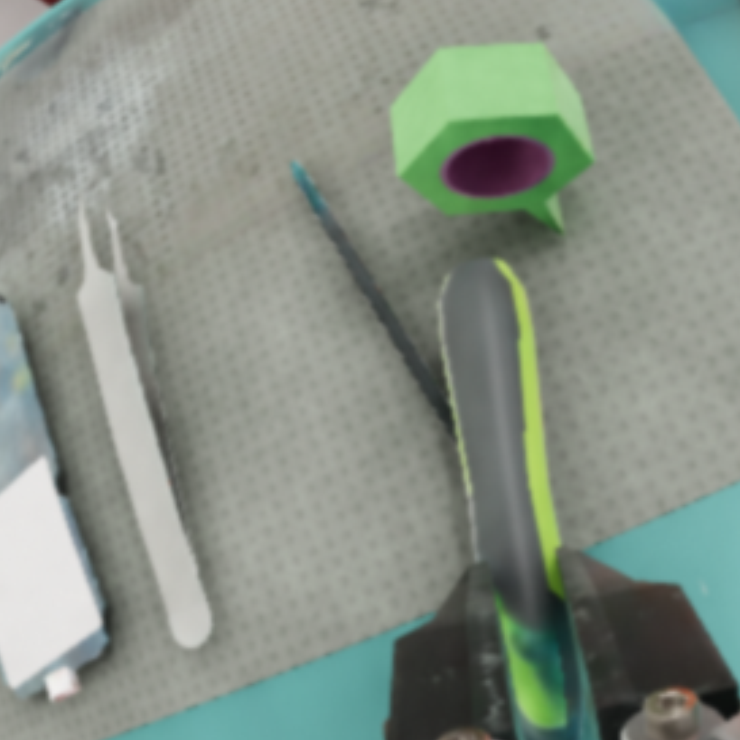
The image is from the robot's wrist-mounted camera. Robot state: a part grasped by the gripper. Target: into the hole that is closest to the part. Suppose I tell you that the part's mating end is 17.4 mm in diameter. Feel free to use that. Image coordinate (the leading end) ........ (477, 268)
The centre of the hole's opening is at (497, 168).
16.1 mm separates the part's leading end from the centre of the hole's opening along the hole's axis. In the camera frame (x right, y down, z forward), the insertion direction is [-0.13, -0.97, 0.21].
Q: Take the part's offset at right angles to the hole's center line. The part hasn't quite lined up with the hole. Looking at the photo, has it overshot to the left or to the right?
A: It has overshot to the left.

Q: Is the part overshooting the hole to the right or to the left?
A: left

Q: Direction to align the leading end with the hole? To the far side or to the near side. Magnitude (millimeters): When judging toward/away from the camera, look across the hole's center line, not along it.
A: 9.8 mm to the near side

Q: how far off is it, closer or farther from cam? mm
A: farther, 9.8 mm

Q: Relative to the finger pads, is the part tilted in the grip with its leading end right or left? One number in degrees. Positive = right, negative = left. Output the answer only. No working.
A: 2.9
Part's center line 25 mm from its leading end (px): (495, 387)
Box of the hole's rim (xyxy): [446, 138, 549, 195]
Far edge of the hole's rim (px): (500, 194)
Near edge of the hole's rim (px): (494, 139)
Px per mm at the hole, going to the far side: 2.8
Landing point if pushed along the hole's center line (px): (467, 199)
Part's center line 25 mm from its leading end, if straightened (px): (494, 387)
